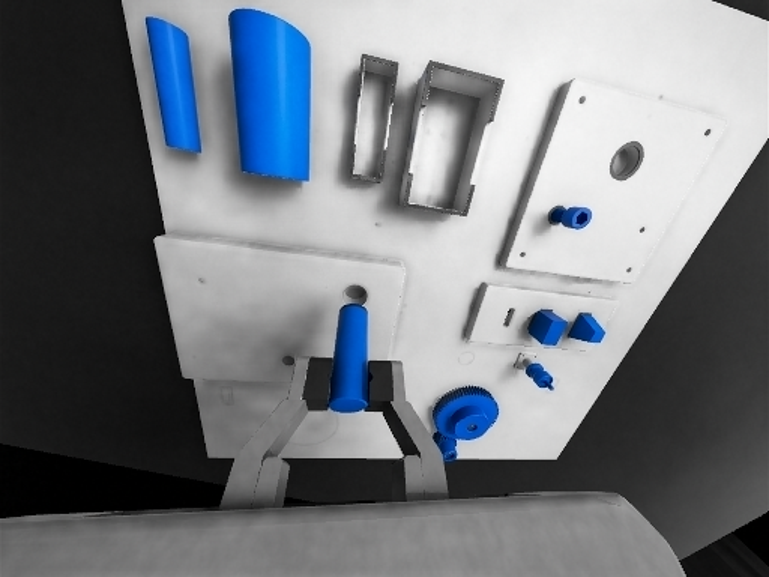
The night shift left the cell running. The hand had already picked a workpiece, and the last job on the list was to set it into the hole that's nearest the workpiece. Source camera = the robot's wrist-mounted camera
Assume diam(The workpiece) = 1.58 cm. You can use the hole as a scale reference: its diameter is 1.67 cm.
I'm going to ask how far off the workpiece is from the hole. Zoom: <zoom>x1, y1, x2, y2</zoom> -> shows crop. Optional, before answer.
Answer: <zoom>240, 230, 450, 440</zoom>
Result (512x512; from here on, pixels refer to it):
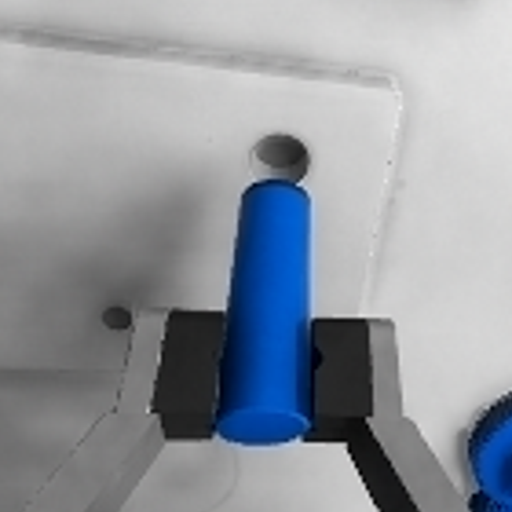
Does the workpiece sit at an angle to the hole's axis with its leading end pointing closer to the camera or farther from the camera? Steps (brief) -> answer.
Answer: If it were straight, the workpiece would be seen about 29° from end-on
It's seen about 50° from end-on
Its back end leans 50 - 29 = 21° farther from the camera, so its leading end points closer to the camera
Final answer: closer
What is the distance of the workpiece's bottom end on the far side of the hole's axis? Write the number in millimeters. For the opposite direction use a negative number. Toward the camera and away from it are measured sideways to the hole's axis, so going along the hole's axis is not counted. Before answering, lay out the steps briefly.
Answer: Leading end at (275, 201), hole at (279, 161)
Gap along the axis ≈ 31.7 mm
Pushed straight in, it lands at (279, 146)
Its miss has a component of 15.6 px closer to the camera
Scale that way ≈ 3.27 px/mm
Offset = 15.6 / 3.27 = 4.8 mm
Final answer: -4.8
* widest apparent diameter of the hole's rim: 60 px
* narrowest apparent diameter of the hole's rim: 54 px
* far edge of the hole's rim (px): (277, 188)
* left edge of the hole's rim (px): (248, 160)
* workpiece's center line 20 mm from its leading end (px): (270, 277)
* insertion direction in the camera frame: [-0.09, -0.39, 0.92]
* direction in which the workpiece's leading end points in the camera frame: [-0.05, -0.69, 0.72]
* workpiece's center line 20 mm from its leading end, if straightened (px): (272, 250)
